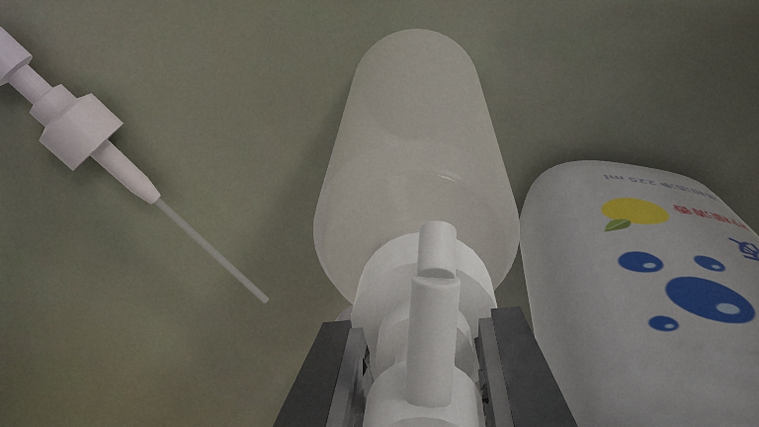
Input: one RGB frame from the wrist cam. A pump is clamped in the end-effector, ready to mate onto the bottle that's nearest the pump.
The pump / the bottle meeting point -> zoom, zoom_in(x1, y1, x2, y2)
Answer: zoom_in(280, 67, 640, 427)
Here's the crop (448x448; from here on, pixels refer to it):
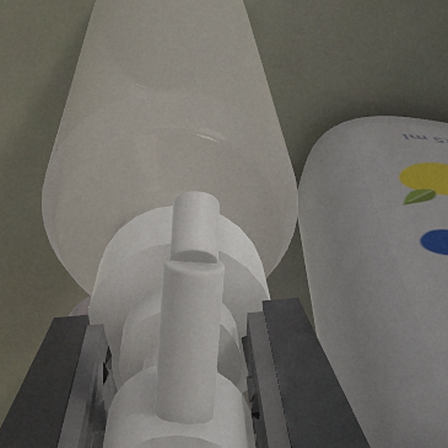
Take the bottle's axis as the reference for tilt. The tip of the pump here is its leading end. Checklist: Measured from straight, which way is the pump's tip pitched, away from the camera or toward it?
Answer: The tip is pitched 12.7° away from the camera.
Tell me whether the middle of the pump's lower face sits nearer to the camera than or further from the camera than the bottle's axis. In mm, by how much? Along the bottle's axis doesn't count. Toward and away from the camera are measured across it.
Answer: 1.7 mm nearer
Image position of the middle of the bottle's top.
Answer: [169, 249]
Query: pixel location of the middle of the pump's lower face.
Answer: [180, 283]
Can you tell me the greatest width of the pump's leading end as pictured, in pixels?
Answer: 167
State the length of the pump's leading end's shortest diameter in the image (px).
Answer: 155
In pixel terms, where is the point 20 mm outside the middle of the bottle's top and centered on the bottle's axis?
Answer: [169, 324]
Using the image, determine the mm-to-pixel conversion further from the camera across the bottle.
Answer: 5.2
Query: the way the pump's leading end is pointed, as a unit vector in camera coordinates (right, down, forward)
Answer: [0.06, -0.26, 0.96]
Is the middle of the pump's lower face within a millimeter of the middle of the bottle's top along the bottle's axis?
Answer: No
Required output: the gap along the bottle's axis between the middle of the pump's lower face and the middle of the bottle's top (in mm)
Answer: 12.1
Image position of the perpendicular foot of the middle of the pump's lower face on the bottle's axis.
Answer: [169, 292]
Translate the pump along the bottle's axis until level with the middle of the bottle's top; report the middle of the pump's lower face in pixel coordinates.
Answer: [179, 240]
